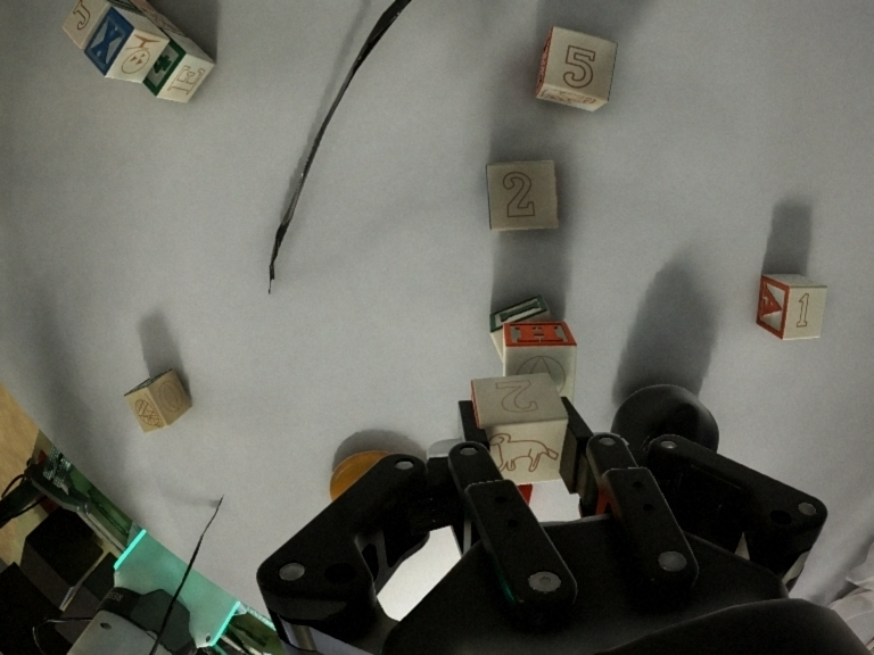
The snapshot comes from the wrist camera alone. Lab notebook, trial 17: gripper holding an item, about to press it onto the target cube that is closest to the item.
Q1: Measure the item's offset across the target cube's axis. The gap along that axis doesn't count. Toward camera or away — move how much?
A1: 5.1 mm toward the camera.
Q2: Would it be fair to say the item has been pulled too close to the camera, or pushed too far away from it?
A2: pushed
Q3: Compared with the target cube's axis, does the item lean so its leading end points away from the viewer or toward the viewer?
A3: toward
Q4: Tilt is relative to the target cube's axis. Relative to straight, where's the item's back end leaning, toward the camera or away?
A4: It's leaning away from the camera.
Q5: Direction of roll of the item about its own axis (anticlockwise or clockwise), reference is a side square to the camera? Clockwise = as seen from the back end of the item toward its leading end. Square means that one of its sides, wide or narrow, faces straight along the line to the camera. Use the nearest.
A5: clockwise
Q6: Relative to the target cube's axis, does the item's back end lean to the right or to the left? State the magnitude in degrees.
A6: right, 6°
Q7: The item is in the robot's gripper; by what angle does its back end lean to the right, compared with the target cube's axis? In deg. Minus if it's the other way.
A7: 6
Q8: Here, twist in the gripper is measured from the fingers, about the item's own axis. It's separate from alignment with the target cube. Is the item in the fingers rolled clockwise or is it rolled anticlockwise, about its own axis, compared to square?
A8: anticlockwise
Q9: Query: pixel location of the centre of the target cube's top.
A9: (540, 379)
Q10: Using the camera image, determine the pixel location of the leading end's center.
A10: (509, 406)
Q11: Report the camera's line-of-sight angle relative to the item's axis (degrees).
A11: 35°
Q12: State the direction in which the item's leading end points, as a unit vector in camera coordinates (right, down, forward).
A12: [-0.02, -0.40, 0.91]
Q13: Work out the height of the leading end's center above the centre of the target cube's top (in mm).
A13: 8.9 mm
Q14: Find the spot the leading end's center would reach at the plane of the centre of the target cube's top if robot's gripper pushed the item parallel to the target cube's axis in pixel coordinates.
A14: (509, 396)
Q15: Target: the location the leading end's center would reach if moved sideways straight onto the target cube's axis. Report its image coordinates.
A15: (542, 389)
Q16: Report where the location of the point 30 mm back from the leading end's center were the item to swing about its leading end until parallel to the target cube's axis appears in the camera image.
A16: (512, 447)
